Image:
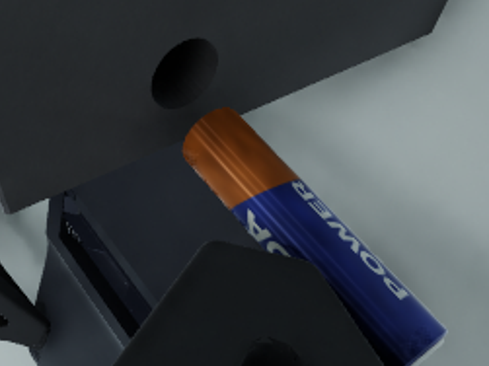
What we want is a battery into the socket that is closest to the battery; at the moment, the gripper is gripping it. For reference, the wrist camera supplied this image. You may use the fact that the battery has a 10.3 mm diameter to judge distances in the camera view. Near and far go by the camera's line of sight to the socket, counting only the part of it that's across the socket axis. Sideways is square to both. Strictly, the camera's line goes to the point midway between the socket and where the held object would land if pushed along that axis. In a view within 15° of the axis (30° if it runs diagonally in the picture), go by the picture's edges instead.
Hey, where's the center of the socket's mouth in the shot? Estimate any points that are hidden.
[185, 75]
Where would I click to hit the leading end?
[205, 130]
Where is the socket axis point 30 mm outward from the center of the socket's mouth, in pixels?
[325, 218]
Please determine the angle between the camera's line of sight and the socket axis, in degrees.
51°
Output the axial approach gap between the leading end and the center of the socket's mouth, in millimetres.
5.1 mm
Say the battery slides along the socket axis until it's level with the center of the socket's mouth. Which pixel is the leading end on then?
[186, 109]
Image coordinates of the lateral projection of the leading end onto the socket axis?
[206, 96]
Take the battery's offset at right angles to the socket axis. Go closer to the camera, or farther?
Closer.
